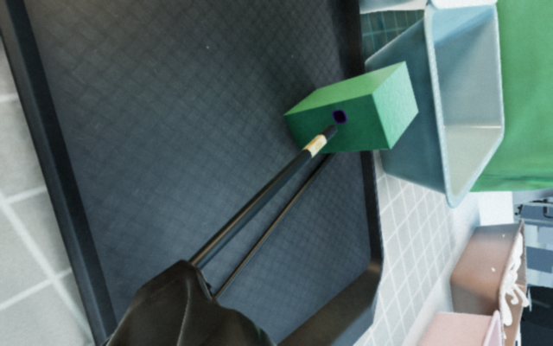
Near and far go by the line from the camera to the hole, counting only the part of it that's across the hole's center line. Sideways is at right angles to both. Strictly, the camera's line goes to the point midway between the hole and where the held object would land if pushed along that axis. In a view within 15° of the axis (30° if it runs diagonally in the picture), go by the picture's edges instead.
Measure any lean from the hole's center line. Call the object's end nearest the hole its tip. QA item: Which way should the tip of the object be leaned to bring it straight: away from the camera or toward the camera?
The tip should be leaned 6° toward the camera.
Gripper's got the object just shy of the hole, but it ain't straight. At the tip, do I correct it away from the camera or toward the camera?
Toward
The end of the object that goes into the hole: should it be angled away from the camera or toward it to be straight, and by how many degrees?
Toward the camera, 6°
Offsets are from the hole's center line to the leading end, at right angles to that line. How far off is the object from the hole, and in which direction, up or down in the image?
2.8 mm down
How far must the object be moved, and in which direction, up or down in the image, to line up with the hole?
2.8 mm up
